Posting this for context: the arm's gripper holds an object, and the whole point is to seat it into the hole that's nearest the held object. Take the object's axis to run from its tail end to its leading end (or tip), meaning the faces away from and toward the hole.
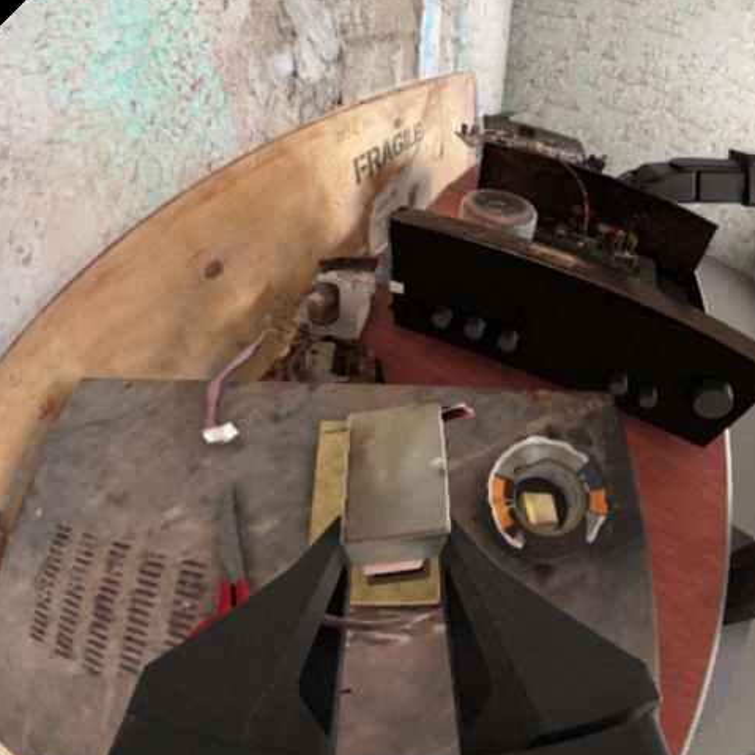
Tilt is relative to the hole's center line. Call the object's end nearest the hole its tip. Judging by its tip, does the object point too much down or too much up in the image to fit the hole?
down
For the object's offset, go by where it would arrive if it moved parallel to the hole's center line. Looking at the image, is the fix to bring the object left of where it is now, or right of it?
The fix is to bring it right.
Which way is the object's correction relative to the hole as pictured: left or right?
Right
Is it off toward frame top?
No
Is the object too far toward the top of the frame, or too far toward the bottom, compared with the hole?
Too far toward the bottom
